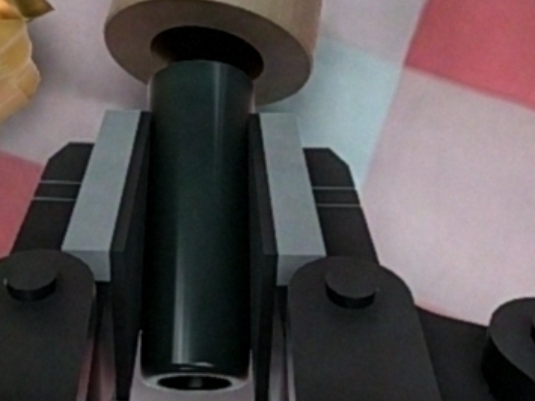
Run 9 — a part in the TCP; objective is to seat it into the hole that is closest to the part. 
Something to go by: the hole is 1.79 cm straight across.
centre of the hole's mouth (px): (206, 58)
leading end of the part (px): (201, 87)
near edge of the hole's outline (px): (212, 28)
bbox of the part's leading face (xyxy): [148, 58, 254, 113]
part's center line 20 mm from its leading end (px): (198, 209)
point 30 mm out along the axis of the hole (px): (168, 242)
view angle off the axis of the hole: 61°
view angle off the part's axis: 58°
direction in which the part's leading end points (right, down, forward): [0.02, -0.88, 0.48]
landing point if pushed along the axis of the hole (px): (207, 59)

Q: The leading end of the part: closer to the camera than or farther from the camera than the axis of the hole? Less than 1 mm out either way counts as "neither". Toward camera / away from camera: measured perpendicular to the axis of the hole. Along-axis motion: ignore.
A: neither

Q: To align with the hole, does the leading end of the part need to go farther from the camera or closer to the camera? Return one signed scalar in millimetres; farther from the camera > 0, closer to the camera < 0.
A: -0.2

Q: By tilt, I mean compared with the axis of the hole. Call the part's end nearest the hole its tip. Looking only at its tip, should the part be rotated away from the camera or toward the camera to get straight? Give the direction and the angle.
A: Toward the camera, 5°

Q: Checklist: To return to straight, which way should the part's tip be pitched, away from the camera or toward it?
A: The tip should be pitched 5° toward the camera.

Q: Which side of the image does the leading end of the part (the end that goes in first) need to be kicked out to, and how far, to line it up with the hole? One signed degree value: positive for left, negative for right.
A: -9°

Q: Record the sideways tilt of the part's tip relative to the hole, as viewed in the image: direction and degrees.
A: Left, 9°
